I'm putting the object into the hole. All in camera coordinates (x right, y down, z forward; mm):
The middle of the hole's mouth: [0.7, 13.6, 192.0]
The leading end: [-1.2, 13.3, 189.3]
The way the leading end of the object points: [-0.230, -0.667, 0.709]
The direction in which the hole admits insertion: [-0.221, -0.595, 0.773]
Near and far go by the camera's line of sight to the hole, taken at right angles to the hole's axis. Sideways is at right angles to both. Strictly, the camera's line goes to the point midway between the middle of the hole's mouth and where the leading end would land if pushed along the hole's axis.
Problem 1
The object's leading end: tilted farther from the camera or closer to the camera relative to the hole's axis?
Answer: Closer
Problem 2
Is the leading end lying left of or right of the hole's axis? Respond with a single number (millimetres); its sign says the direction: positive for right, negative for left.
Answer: -1.8
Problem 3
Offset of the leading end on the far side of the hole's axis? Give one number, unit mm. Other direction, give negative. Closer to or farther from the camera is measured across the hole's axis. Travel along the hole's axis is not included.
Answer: -2.4
